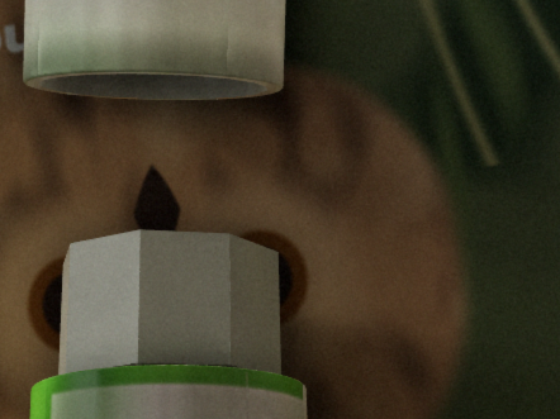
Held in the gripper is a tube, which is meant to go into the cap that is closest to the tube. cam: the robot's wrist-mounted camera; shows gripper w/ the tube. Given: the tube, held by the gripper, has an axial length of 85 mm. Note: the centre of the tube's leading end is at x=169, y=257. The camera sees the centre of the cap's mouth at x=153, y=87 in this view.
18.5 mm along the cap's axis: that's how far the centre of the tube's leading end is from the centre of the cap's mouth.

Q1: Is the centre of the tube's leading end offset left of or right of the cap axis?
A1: right
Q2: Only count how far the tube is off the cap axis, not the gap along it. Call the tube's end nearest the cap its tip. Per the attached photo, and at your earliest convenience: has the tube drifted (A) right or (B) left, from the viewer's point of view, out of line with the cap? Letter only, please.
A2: A
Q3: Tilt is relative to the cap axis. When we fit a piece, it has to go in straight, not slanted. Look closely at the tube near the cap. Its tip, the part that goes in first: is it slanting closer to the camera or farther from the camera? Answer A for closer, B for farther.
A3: B
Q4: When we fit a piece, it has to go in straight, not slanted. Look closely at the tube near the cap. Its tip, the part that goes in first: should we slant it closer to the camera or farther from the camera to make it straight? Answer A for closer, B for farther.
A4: A
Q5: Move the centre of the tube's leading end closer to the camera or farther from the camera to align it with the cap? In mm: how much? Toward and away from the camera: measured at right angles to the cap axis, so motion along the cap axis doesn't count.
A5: farther, 0.2 mm
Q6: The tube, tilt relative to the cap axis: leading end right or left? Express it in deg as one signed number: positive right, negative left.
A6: -1
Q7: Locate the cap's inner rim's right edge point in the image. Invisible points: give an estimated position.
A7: x=267, y=89
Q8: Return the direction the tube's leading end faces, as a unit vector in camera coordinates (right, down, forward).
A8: [-0.01, -0.90, 0.45]
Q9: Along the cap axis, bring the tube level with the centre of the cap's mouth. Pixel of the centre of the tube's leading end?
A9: x=173, y=87
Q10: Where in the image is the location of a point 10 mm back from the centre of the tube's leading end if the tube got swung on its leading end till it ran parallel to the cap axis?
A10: x=166, y=353
